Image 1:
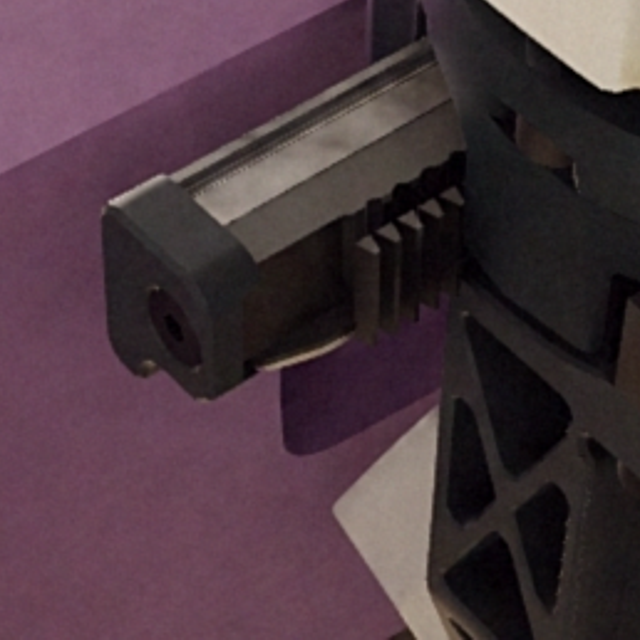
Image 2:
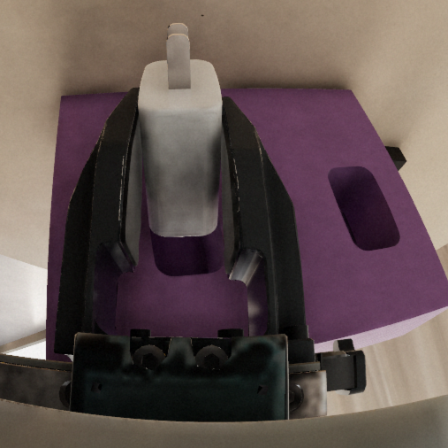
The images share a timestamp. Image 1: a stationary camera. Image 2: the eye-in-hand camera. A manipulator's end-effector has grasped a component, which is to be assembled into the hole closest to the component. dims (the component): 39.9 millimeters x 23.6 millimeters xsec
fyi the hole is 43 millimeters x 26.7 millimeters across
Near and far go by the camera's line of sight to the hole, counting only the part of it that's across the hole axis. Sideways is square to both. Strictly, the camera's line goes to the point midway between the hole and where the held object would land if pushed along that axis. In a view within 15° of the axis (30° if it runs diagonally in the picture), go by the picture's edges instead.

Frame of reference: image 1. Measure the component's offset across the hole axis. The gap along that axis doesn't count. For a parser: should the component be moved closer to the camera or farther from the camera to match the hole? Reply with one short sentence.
It should be moved closer to the camera.

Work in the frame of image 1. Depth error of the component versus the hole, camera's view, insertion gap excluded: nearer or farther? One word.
farther

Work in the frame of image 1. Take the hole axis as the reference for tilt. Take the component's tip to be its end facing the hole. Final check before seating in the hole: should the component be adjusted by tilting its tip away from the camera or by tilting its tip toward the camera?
It should be adjusted by tilting its tip 17° away from the camera.

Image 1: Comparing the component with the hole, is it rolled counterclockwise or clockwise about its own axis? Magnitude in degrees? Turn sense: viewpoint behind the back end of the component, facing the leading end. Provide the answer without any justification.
Clockwise, 8°
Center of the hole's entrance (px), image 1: x=400, y=304
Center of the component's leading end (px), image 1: x=470, y=402
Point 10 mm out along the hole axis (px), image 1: x=460, y=384
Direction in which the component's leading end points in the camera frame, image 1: [-0.55, -0.81, 0.19]
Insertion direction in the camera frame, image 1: [-0.52, -0.71, 0.48]
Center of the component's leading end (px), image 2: x=182, y=198
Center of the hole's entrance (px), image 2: x=184, y=222
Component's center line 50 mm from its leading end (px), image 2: x=178, y=64
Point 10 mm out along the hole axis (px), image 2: x=187, y=208
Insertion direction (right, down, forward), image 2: [-0.03, 0.62, 0.78]
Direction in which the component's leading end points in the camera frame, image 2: [0.06, 0.82, 0.57]
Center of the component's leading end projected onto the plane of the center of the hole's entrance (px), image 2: x=180, y=214
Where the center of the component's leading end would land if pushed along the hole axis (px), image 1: x=409, y=320
